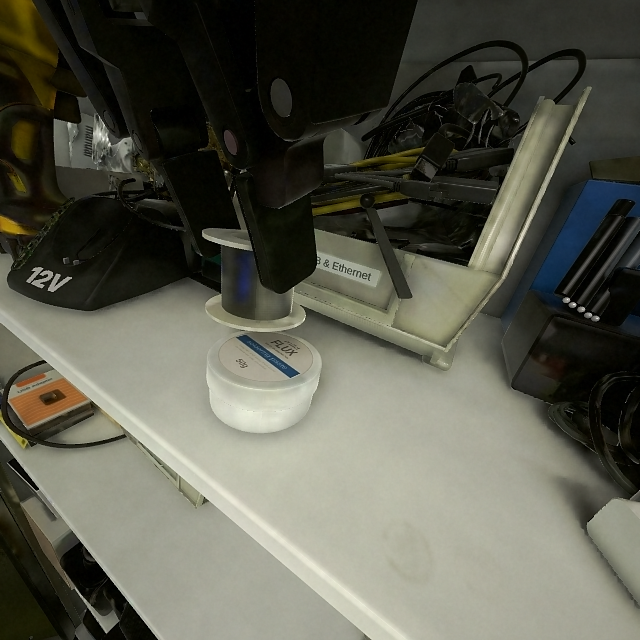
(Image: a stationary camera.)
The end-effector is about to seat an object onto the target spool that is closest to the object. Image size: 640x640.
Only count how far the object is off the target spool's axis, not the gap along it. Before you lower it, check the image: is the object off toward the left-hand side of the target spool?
Yes
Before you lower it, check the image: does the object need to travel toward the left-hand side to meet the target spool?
No
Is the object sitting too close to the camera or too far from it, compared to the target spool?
Too close
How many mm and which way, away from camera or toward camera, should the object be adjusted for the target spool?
7.2 mm away from the camera.
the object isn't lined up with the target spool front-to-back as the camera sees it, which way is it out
forward, toward the camera
